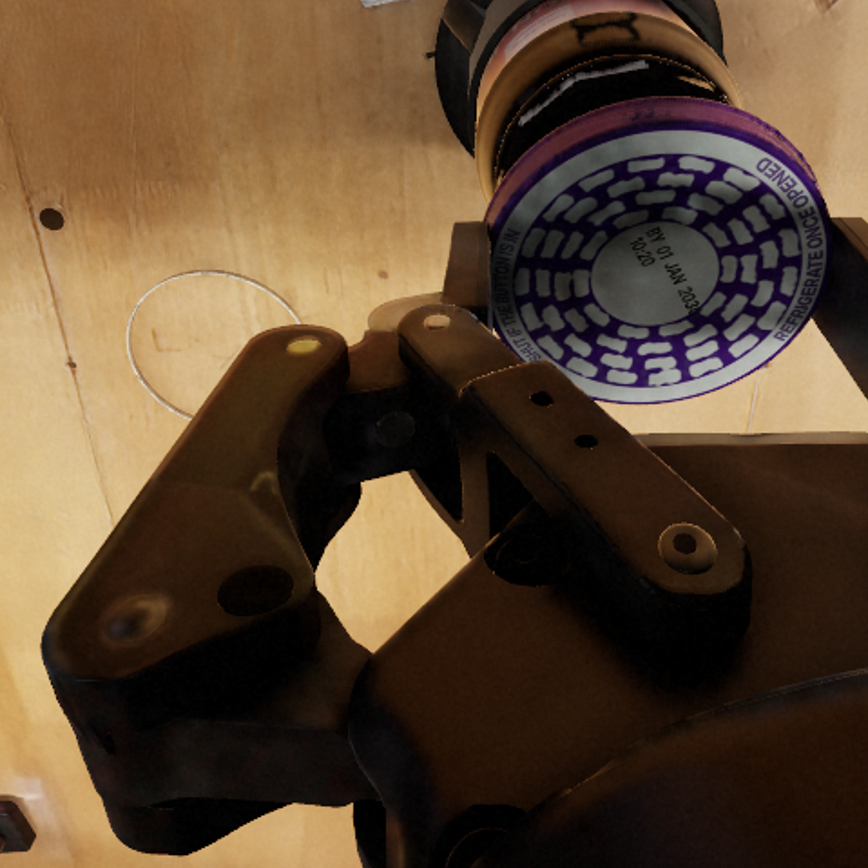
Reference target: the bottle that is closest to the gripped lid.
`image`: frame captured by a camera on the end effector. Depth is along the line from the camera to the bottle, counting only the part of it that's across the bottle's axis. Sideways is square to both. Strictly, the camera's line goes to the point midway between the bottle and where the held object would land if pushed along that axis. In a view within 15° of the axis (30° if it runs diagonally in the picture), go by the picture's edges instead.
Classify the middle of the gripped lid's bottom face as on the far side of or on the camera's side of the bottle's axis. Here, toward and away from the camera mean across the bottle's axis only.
Camera's side
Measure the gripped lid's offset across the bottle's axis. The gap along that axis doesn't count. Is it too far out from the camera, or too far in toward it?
Too far in toward the camera, 1.5 mm.
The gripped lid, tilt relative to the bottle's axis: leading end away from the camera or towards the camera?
Towards
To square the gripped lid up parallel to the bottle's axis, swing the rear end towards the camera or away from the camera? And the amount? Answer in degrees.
9 degrees towards
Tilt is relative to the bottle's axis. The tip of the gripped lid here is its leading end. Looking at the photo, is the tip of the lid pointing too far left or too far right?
It's pointing too far right.
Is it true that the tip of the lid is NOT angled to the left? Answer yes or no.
yes
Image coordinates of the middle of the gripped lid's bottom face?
(649, 254)
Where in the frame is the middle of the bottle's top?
(628, 199)
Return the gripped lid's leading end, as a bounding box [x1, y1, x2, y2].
[478, 94, 823, 380]
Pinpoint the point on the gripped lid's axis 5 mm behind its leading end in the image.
(653, 269)
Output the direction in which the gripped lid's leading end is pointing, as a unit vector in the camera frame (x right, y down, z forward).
[-0.01, -0.60, 0.80]
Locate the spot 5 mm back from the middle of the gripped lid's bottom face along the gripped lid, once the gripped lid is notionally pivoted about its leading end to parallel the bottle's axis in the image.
(653, 265)
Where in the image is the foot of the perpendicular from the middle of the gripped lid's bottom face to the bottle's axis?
(650, 261)
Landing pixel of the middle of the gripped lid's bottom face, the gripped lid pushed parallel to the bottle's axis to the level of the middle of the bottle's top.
(627, 193)
